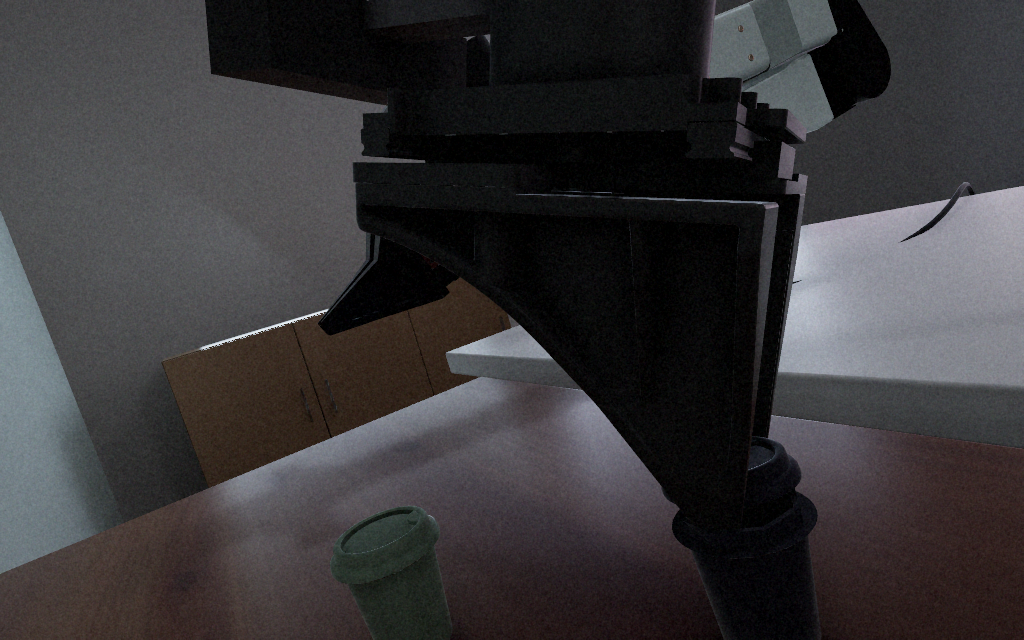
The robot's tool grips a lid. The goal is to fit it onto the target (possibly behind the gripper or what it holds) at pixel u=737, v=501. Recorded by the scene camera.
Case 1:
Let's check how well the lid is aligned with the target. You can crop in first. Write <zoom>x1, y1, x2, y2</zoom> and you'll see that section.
<zoom>610, 400, 810, 600</zoom>
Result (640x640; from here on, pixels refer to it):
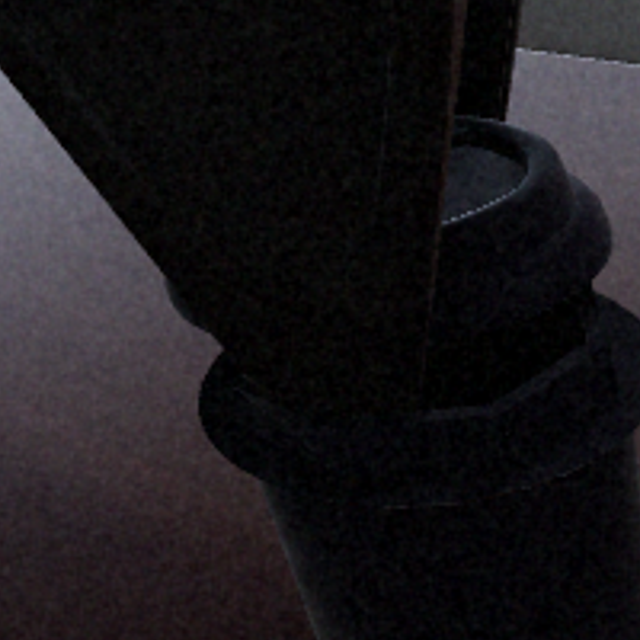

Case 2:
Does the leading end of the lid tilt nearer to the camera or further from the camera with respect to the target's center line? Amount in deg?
4.2° nearer

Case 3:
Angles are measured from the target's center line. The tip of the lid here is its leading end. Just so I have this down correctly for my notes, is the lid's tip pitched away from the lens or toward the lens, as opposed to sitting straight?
Toward

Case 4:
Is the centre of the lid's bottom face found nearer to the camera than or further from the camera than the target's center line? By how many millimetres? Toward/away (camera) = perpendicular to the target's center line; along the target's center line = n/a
8.5 mm further

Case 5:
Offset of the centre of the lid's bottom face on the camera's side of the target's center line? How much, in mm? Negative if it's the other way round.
-8.5

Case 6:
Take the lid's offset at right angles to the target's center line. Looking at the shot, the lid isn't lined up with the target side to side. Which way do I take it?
Right

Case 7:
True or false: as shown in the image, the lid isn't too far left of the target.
False

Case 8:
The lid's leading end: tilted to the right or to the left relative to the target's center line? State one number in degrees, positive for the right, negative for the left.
-1.0
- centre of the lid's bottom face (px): (381, 259)
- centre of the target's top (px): (407, 325)
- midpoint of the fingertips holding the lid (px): (371, 299)
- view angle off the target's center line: 62.1°
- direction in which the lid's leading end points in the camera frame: [0.24, 0.97, 0.06]
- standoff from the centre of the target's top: 1.7 mm
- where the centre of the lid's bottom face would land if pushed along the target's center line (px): (386, 277)
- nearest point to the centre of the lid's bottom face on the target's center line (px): (402, 305)
